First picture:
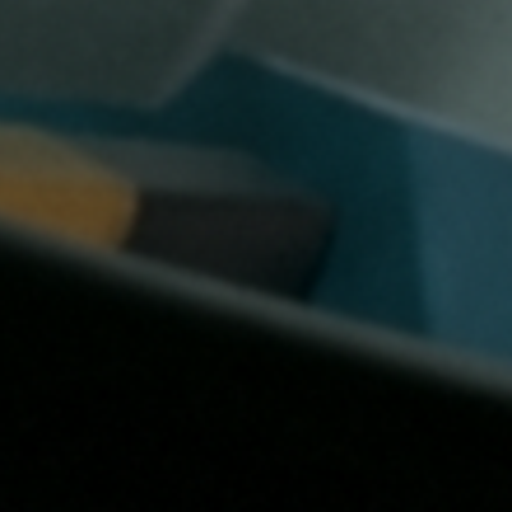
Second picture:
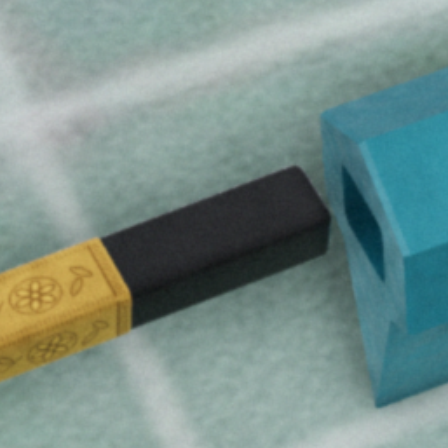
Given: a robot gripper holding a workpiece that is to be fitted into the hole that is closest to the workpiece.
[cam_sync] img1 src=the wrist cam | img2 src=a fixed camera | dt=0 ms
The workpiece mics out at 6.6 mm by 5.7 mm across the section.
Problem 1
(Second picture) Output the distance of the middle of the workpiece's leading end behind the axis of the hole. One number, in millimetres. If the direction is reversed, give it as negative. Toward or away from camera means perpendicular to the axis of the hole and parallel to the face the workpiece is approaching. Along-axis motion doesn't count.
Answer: -0.9
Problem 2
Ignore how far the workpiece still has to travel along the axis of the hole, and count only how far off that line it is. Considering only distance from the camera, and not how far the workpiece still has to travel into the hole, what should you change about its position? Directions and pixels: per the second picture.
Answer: Move it farther from the camera
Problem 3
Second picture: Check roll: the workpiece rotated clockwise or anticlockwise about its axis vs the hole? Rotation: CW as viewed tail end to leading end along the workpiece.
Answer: Clockwise
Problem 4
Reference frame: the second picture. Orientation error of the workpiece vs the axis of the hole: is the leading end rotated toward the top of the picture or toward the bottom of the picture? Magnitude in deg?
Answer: 1° up
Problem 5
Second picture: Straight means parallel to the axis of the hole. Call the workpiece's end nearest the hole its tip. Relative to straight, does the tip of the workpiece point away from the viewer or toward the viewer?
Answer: away
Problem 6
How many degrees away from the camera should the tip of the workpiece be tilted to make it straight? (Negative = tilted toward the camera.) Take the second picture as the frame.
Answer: -5°
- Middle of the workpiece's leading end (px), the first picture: [262, 245]
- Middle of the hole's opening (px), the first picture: [243, 265]
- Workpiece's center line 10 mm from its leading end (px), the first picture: [150, 240]
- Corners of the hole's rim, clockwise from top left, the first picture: [209, 146], [346, 205], [278, 388], [143, 323]
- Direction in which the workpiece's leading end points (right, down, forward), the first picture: [0.48, 0.16, 0.86]
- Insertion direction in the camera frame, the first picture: [0.49, 0.24, 0.83]
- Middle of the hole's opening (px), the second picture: [363, 223]
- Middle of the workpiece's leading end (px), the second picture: [317, 207]
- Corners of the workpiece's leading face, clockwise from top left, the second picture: [300, 157], [336, 216], [333, 256], [297, 198]
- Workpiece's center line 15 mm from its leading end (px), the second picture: [148, 271]
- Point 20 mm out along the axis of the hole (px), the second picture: [133, 306]
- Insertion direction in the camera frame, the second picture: [0.92, -0.32, 0.24]
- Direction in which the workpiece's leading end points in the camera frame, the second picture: [0.89, -0.33, 0.32]
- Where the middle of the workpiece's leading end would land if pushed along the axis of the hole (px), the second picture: [355, 193]
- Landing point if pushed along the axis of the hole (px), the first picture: [298, 254]
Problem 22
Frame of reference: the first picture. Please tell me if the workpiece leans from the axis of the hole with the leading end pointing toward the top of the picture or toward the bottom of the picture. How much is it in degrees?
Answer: 5° up
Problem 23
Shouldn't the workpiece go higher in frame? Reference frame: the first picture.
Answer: No
